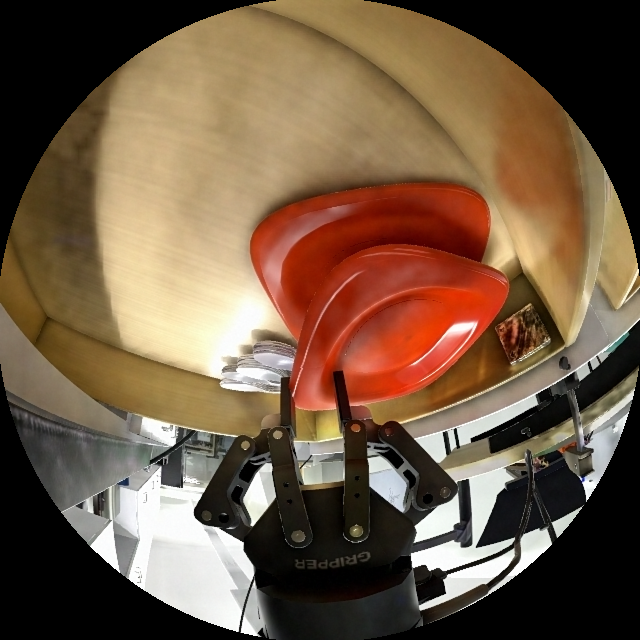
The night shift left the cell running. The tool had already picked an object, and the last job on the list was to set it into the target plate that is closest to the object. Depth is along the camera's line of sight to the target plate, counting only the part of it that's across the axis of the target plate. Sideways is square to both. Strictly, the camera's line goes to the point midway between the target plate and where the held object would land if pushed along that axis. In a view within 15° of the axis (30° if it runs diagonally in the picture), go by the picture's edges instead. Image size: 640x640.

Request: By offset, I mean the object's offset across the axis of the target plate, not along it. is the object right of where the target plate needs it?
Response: yes
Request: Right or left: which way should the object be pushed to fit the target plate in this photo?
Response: It should be pushed to the left.
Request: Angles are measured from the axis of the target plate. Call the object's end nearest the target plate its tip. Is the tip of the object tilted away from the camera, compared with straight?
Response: Yes
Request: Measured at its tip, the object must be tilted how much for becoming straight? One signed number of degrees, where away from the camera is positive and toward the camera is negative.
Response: -2°
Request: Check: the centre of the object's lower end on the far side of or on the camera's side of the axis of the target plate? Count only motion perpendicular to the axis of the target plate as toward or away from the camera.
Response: far side
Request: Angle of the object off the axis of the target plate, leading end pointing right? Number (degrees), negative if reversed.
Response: -11
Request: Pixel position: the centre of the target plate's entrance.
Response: [382, 296]
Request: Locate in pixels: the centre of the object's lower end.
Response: [398, 340]
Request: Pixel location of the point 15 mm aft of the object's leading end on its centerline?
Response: [407, 357]
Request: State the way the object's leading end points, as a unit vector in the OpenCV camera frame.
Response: [-0.22, -0.72, 0.66]
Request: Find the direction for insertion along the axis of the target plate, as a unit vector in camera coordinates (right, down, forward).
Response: [-0.05, -0.81, 0.58]
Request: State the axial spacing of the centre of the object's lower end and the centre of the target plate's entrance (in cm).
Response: 2.81 cm
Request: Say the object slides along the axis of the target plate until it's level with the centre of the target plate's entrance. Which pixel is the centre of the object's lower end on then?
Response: [389, 309]
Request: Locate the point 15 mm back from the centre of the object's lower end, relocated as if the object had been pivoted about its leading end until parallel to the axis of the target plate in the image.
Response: [403, 359]
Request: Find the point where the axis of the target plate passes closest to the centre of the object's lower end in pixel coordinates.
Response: [392, 329]
